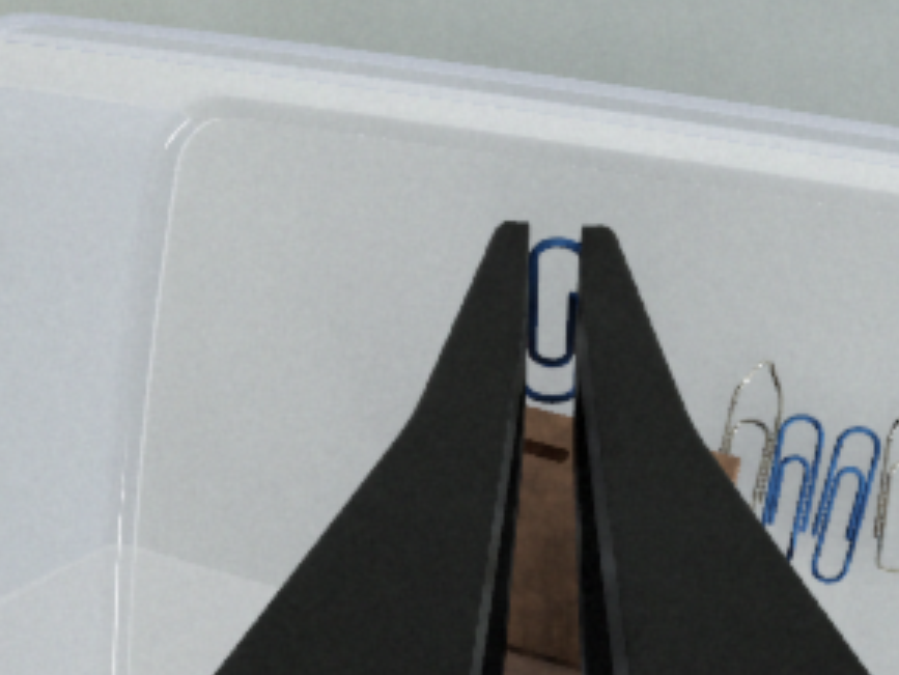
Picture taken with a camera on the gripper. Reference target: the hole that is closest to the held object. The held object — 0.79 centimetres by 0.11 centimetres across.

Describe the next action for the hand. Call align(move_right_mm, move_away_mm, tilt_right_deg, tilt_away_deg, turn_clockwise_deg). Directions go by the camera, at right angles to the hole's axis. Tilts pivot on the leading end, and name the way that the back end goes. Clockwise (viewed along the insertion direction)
align(-1.6, 3.9, 0, 4, 14)
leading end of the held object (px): (549, 402)
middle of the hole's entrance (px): (535, 448)
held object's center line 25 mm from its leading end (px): (554, 258)
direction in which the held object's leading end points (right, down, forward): [-0.04, 0.78, 0.63]
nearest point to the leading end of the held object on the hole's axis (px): (537, 378)
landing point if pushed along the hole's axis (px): (546, 472)
